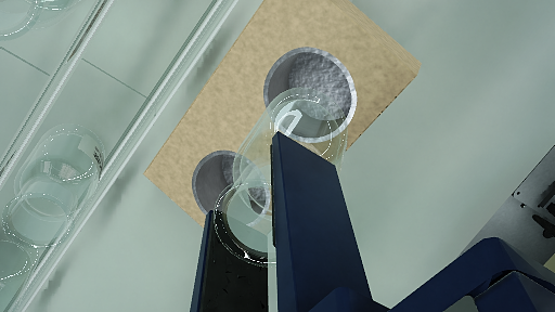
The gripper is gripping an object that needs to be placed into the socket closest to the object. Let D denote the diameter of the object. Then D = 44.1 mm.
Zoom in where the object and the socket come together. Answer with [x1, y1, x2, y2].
[100, 0, 410, 310]
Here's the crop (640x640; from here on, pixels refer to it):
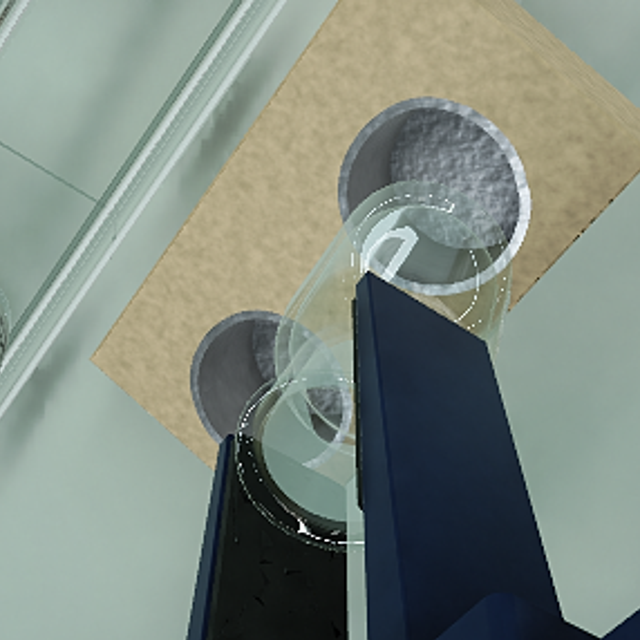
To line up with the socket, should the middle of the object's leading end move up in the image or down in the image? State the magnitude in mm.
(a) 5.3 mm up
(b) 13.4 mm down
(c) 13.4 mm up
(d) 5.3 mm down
c
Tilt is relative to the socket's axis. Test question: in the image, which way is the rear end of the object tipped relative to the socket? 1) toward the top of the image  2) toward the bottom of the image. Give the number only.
2
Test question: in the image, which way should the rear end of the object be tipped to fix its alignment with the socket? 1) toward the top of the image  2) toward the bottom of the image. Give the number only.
1
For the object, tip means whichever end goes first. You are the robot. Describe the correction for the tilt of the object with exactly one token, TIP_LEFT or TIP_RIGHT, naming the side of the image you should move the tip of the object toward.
TIP_RIGHT
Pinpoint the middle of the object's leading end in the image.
(423,264)
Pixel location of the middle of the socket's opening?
(430,198)
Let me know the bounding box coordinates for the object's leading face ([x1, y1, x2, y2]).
[338, 178, 512, 343]
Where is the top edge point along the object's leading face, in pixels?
(423,178)
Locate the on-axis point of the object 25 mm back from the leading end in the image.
(404,307)
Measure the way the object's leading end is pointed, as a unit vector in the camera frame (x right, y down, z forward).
[0.22, -0.43, 0.88]
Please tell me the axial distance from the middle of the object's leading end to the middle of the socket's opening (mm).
13.6
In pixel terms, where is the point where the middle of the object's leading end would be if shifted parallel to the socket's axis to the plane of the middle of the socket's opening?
(437,251)
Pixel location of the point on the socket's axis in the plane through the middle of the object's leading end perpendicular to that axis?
(416,210)
